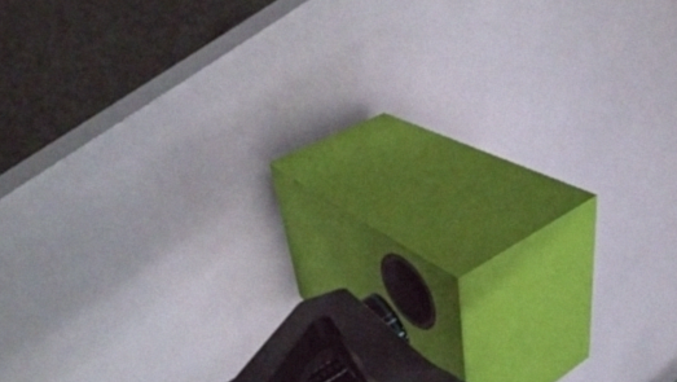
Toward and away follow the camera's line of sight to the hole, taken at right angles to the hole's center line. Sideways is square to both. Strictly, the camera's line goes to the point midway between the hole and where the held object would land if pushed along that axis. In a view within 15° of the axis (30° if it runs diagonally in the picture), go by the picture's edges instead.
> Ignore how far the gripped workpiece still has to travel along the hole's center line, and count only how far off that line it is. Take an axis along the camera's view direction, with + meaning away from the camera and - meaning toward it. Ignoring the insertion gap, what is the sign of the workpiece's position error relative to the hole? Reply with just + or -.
-
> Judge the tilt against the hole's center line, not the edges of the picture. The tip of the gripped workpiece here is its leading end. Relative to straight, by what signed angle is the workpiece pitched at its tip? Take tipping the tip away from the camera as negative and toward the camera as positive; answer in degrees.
+11°
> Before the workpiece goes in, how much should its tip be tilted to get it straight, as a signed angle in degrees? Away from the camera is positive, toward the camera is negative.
+11°
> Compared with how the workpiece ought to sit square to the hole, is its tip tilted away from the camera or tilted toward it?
Toward it
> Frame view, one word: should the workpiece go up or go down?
up
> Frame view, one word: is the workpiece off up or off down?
down
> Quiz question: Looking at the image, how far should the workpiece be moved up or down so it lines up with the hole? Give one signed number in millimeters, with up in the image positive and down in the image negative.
+3.5 mm
